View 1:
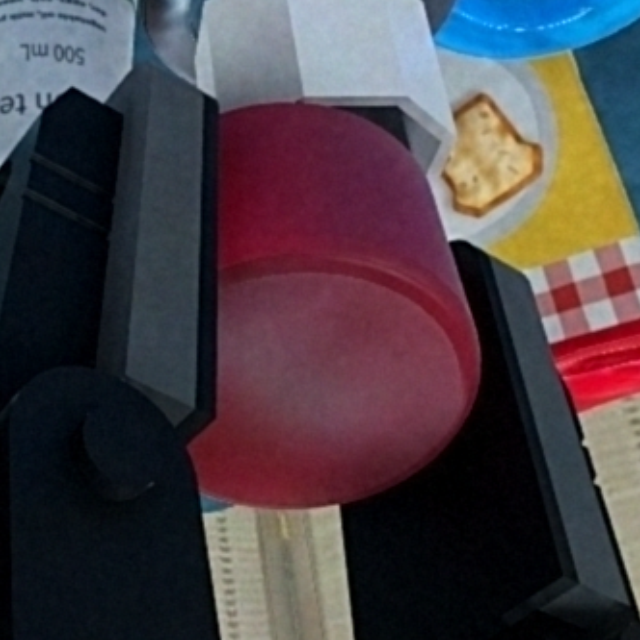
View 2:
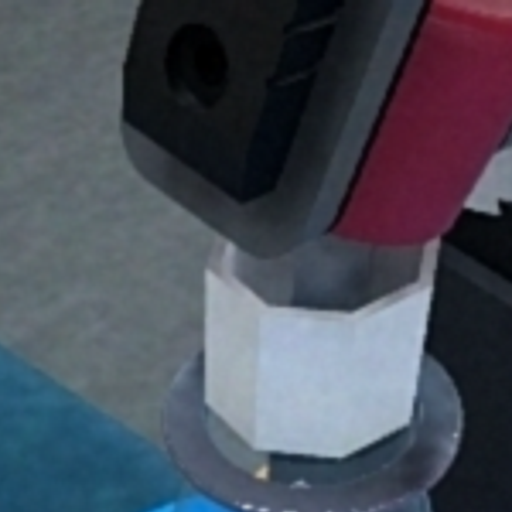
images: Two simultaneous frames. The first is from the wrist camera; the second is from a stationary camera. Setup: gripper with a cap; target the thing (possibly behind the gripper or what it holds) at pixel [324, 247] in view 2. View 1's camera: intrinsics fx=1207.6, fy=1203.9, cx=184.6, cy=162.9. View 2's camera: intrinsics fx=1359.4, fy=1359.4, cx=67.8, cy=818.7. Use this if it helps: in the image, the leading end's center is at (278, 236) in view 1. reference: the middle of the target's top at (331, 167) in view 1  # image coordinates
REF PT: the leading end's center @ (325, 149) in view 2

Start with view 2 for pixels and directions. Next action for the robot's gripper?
Swing the cap's tail end 21° left and 4° toward the camera, pivoting on its leading end. Shift the cap 6.0 mm toward the camera. Then guide it straight on.
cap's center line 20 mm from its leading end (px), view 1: (297, 389)
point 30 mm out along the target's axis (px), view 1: (386, 467)
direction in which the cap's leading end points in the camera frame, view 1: [-0.01, -0.56, 0.83]
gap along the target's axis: 6.9 mm
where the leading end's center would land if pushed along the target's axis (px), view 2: (320, 212)
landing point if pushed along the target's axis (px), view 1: (269, 175)

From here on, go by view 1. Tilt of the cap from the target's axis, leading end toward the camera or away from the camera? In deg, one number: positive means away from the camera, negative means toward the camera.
22
